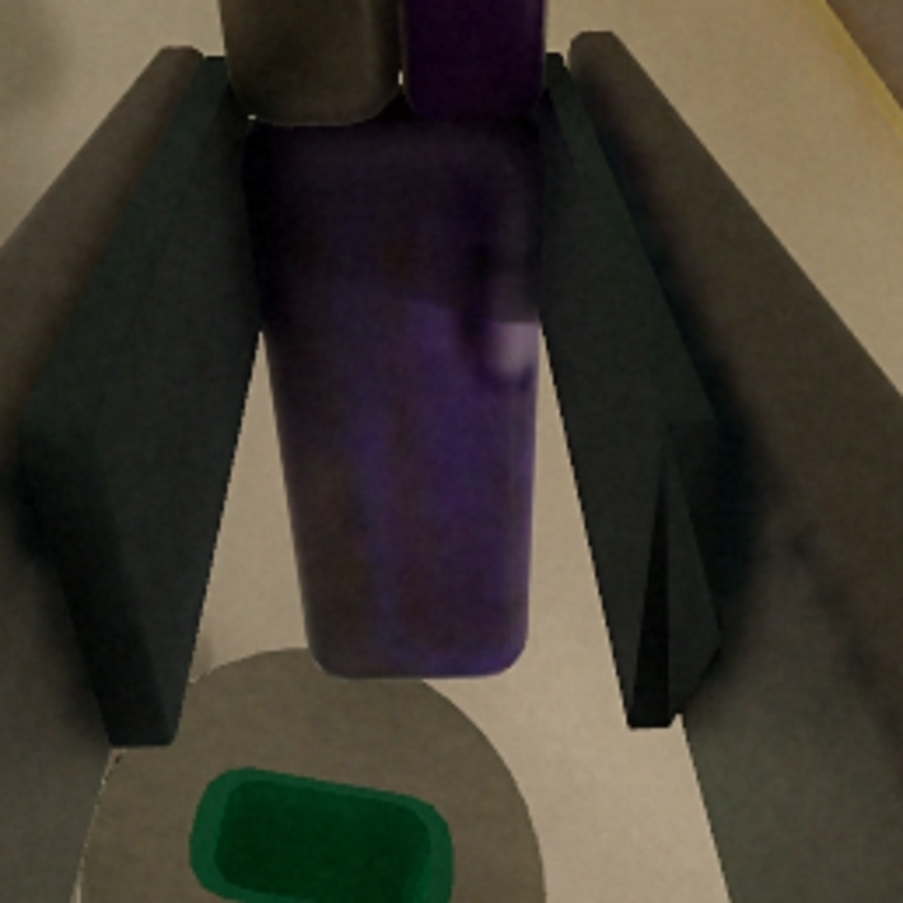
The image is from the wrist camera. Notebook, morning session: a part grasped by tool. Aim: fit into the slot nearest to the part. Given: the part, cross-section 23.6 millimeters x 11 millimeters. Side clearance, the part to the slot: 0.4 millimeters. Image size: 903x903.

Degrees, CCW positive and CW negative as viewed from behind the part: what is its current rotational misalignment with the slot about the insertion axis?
3°
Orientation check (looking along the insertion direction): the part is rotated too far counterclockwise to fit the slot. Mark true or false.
True
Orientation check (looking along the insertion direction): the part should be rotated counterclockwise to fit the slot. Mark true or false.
False
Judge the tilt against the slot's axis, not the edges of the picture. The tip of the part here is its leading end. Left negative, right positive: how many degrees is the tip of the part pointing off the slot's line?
13°
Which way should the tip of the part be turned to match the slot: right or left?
Left
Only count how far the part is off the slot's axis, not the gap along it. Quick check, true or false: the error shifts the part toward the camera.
False
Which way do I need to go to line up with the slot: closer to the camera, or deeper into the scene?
Closer to the camera.
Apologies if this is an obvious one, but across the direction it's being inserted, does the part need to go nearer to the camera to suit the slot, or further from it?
nearer
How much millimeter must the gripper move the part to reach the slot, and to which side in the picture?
3 mm to the left
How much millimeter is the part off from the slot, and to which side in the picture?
3 mm to the right
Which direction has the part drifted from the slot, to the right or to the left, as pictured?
It has drifted to the right.
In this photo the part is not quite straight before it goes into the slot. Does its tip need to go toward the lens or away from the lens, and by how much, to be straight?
Toward the lens, 8°
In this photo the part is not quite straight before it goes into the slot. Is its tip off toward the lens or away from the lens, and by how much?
Away from the lens, 8°
